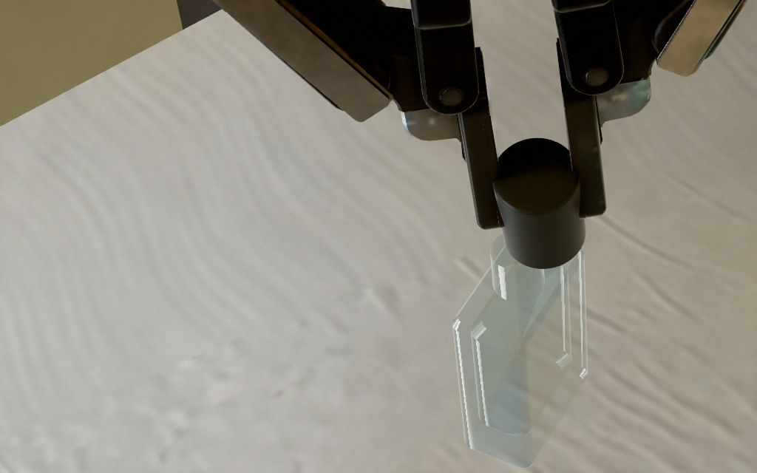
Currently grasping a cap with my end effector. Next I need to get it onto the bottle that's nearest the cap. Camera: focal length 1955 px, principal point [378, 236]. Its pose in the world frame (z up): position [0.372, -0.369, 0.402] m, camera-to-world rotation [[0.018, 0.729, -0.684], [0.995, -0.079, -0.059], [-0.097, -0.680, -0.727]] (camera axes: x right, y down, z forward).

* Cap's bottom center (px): [544, 232]
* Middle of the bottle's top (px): [516, 250]
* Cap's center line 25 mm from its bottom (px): [536, 179]
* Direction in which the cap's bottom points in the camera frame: [0.15, 0.46, 0.87]
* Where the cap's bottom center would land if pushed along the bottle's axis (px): [545, 251]

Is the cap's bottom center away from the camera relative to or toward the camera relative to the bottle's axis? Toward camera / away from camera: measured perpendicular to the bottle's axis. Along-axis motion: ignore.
Toward

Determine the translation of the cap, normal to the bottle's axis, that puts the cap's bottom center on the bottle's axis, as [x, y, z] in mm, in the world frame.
[-1.2, -6.7, 0.0]

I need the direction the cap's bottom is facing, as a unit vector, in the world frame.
[-0.26, 0.06, -0.96]

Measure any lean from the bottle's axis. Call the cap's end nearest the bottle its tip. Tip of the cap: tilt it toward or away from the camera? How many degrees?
Toward, 15°

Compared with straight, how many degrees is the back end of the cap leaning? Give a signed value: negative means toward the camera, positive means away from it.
-15°

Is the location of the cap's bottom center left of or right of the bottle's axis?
Right

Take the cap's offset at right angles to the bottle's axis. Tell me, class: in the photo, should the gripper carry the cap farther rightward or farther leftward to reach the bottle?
It should carry it farther leftward.

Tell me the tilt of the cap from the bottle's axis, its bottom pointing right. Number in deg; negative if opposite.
3

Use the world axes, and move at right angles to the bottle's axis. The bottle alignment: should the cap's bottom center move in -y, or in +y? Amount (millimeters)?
-y, 6.7 mm
